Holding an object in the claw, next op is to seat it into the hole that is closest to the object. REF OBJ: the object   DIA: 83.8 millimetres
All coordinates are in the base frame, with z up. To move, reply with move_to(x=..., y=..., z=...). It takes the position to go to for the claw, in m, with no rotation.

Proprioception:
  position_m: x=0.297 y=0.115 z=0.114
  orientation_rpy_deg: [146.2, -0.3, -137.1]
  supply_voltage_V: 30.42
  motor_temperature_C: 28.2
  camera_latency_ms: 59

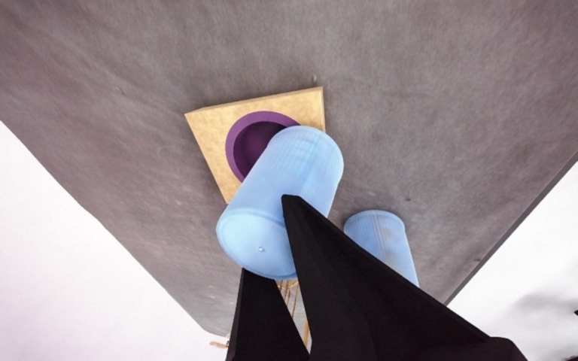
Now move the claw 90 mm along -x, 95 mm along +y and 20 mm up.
move_to(x=0.207, y=0.210, z=0.134)
